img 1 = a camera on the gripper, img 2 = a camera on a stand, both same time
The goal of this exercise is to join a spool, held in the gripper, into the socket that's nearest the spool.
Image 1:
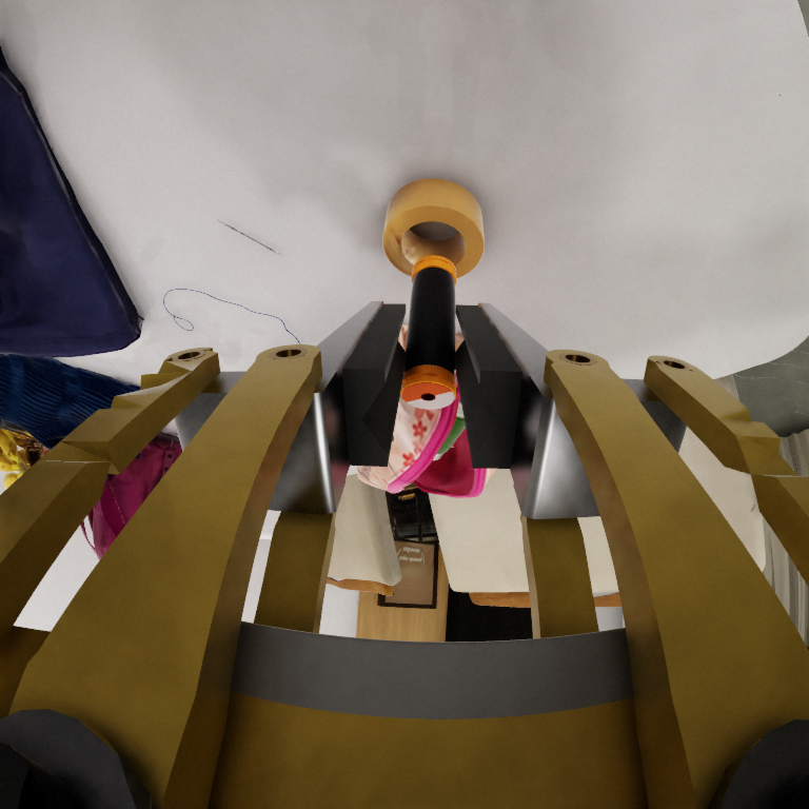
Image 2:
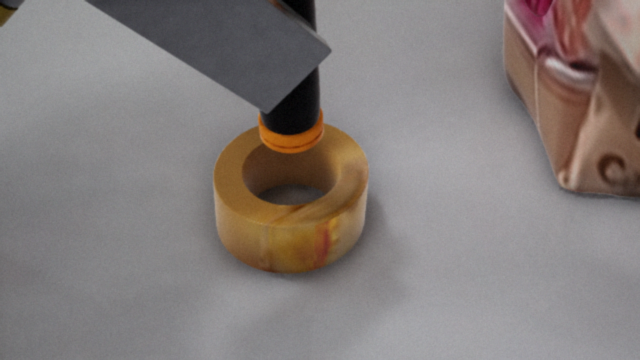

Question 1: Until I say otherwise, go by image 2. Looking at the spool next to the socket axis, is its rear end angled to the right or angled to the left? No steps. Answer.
Left
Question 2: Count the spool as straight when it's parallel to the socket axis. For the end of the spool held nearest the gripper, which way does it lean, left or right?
left
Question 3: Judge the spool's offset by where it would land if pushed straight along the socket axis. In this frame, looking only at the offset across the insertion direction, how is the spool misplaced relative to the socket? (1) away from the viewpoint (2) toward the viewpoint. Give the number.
1
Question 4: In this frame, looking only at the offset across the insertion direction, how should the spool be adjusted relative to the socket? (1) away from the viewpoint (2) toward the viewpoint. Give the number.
2
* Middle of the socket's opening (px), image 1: (433, 247)
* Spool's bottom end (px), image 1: (434, 271)
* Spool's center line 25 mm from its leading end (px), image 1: (432, 317)
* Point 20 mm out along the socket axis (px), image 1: (432, 280)
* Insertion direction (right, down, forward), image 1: [0.07, -0.91, 0.42]
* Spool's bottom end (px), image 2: (291, 131)
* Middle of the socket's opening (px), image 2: (291, 169)
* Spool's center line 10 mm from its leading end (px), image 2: (289, 104)
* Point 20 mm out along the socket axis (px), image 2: (290, 117)
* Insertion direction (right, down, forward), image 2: [-0.02, 0.70, 0.72]
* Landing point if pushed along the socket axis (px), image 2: (292, 167)
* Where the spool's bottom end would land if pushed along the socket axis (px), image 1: (435, 247)
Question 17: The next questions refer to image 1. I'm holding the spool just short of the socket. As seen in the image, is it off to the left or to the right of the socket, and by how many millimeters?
To the right, 0.6 mm
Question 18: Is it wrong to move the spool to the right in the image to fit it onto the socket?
Yes
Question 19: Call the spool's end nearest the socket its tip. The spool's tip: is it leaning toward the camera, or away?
away
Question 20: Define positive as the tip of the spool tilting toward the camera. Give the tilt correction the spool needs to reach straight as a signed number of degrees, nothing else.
4
